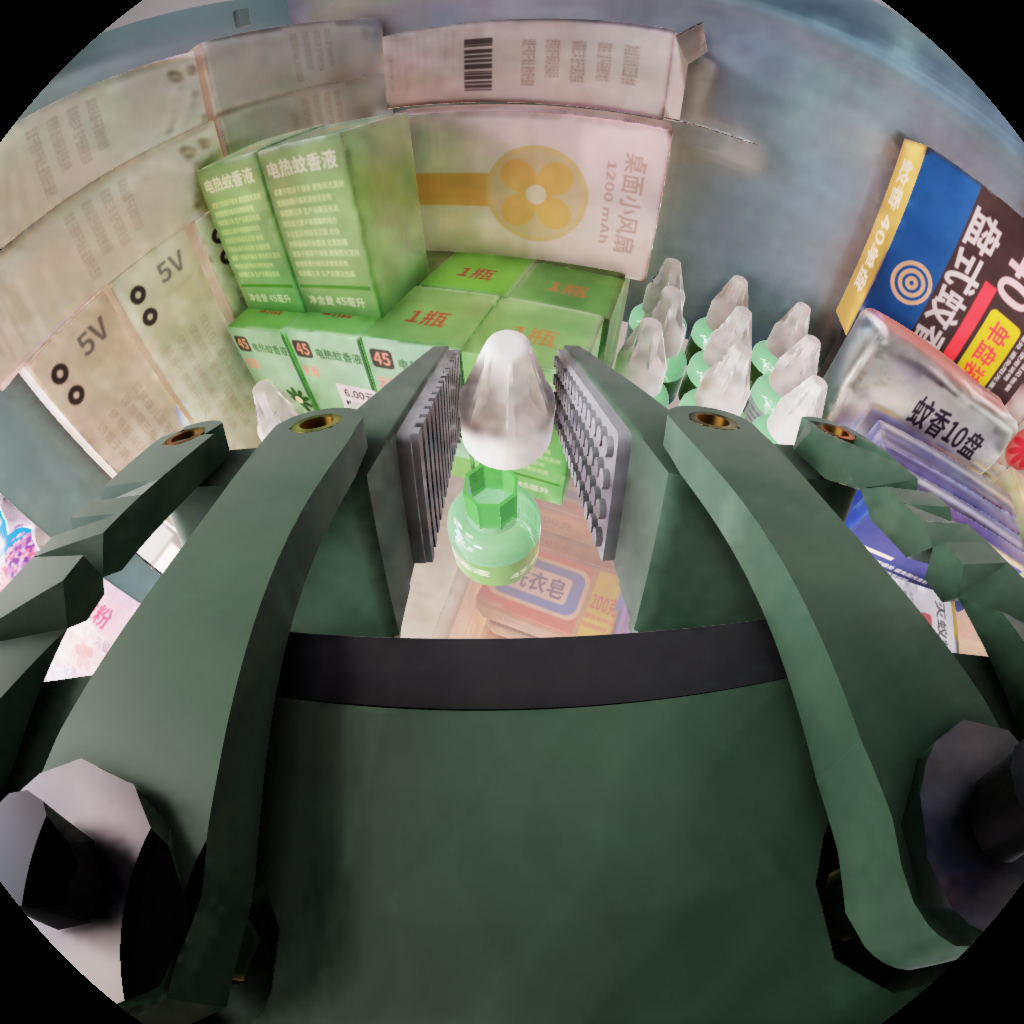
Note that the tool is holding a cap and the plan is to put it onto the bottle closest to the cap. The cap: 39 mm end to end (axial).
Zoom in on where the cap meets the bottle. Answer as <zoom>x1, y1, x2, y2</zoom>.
<zoom>350, 260, 680, 590</zoom>
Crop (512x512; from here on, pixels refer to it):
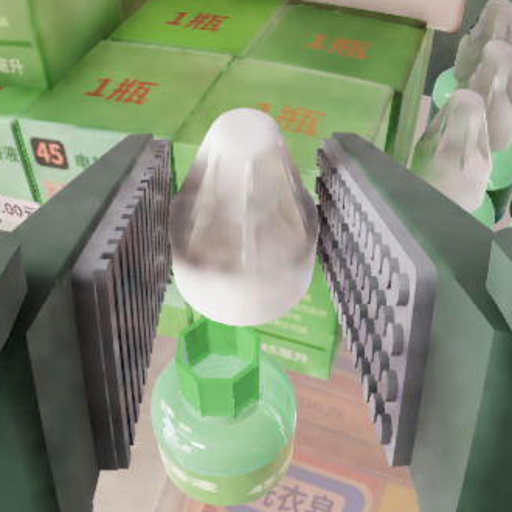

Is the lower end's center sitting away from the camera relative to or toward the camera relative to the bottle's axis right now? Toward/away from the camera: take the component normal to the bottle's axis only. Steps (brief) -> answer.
Lower end at (243, 263), bottle at (218, 348)
Gap along the axis ≈ 36.5 mm
Pushed straight on, it lands at (246, 367)
Its miss has a component of 21.2 px toward the camera
Scale that way ≈ 3.46 px/mm
Offset = 21.2 / 3.46 = 6.1 mm
So: Toward

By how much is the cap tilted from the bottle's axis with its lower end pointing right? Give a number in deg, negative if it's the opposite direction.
-1

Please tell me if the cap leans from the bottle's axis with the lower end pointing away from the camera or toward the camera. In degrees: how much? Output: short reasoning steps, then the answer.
If it were straight, the cap would be seen about 42° from end-on
It's seen about 30° from end-on
Its top leans 42 - 30 = 12° toward the camera, so its lower end points away from the camera
So: Away, 12°

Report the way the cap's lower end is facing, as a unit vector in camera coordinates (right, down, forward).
[-0.02, 0.32, 0.95]

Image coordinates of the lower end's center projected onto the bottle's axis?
(209, 242)
